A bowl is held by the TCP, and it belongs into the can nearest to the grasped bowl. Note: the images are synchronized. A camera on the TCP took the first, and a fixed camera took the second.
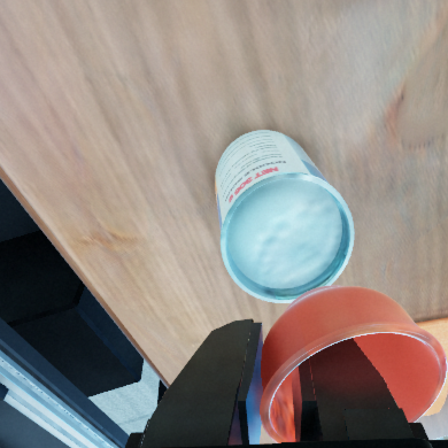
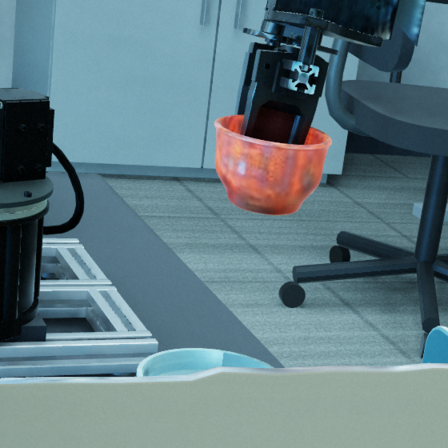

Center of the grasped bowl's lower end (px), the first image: (323, 323)
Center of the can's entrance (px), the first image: (289, 247)
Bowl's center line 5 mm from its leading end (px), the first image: (328, 334)
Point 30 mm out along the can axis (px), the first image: (303, 280)
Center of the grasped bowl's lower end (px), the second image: (263, 206)
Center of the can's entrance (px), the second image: (213, 376)
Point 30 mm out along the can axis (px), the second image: (221, 310)
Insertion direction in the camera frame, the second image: [-0.17, 0.91, 0.38]
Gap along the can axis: 74.9 mm
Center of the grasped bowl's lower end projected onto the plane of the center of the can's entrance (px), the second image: (241, 374)
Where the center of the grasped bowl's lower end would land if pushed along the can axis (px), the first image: (281, 221)

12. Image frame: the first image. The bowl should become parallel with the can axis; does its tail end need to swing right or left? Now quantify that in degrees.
0°

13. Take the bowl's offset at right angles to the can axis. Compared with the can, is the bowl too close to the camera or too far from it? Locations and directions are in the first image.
Too close

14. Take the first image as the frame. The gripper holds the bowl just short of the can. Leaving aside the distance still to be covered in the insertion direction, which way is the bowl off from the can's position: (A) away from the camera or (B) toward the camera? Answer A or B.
B

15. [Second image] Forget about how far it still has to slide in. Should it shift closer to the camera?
Yes

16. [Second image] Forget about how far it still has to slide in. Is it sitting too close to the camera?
No
